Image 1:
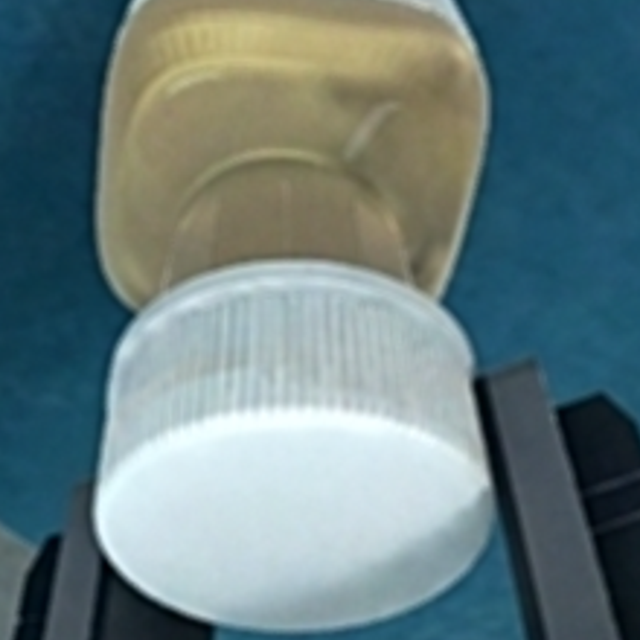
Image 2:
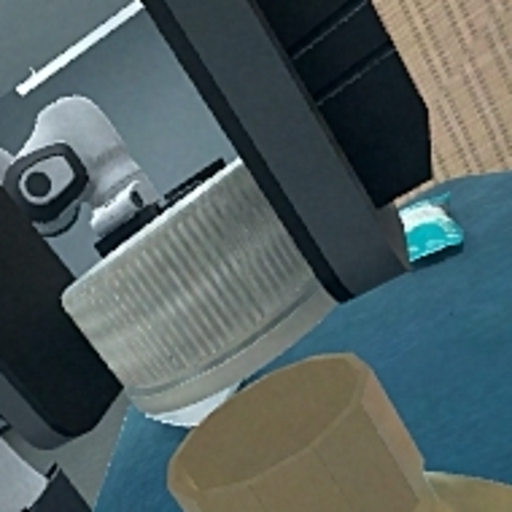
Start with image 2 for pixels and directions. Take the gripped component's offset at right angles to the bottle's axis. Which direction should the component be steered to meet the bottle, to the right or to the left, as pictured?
It should be steered to the left.
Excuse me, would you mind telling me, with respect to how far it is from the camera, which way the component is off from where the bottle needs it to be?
Too far from the camera
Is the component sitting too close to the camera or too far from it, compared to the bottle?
Too far
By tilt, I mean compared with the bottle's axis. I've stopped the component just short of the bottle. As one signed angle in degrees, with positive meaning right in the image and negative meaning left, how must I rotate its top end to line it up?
3°
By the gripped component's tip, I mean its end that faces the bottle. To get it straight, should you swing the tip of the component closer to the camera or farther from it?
closer
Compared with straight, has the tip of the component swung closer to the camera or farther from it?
farther
